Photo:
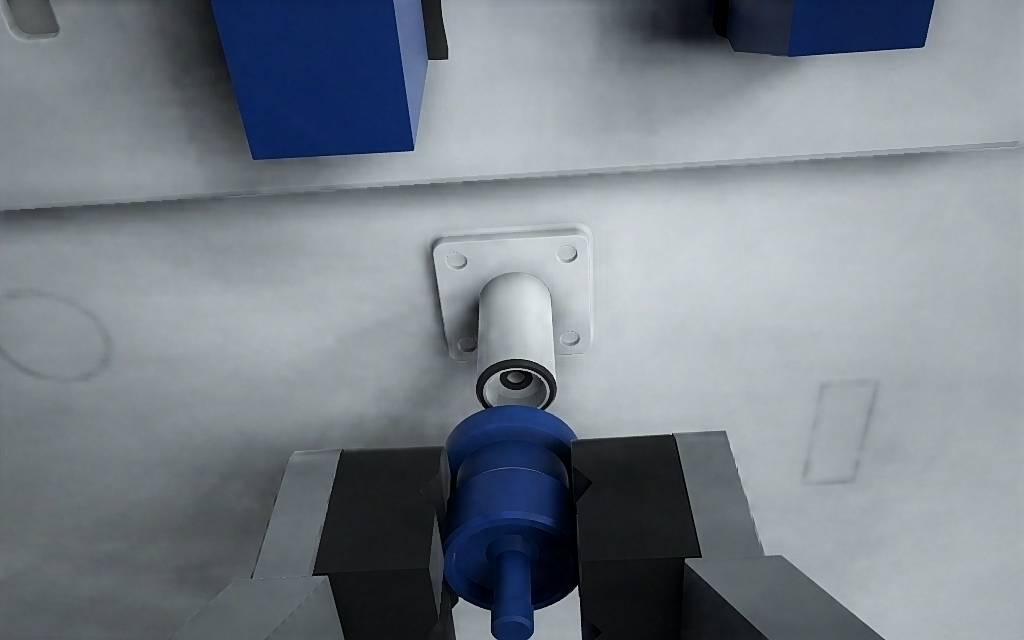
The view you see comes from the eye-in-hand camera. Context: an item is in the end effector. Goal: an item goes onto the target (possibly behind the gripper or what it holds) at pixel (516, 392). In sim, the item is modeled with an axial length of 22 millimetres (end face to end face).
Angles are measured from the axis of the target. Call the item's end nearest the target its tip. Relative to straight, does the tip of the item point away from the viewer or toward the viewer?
away

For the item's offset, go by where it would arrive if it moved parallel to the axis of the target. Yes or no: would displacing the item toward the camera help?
Yes

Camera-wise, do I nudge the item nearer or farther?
nearer

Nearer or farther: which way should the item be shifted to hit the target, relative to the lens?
Nearer
